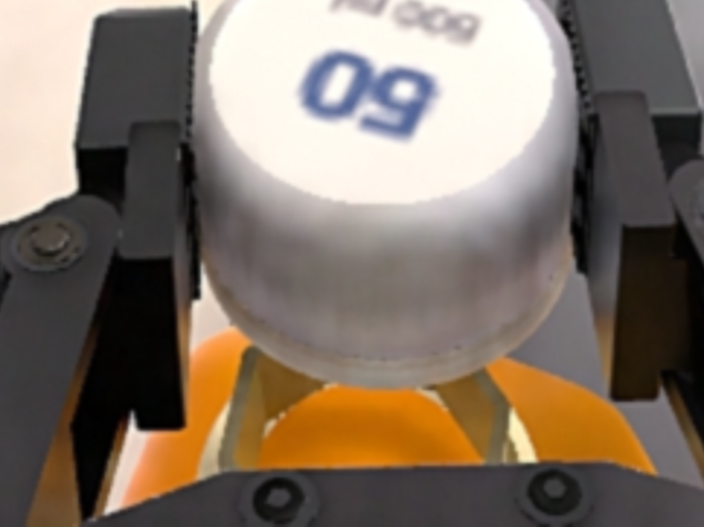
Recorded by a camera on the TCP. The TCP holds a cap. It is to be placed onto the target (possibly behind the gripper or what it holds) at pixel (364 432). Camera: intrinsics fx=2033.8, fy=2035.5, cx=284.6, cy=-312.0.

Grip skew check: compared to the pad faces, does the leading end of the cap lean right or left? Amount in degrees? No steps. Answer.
0°
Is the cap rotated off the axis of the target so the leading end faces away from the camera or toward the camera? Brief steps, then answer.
If it were straight, the cap would be seen about 24° from end-on
It's seen about 37° from end-on
Its rear end leans 37 - 24 = 13° away from the camera, so its leading end points toward the camera
=> Toward
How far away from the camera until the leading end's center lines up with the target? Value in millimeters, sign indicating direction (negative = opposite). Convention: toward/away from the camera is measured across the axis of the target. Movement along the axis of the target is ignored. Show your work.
Leading end at (385, 226), target at (364, 432)
Gap along the axis ≈ 16.0 mm
Pushed straight on, it lands at (386, 299)
Its miss has a component of 132.5 px away from the camera
Scale that way ≈ 10.87 px/mm
Offset = 132.5 / 10.87 = 12.2 mm
=> -12.2
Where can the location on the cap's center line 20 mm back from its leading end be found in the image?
(381, 70)
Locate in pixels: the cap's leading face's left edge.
(198, 230)
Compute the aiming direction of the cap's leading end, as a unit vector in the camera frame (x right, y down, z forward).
[0.04, 0.79, 0.61]
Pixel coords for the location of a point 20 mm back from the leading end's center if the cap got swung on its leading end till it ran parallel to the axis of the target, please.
(382, 118)
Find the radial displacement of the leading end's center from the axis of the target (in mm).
12.4 mm
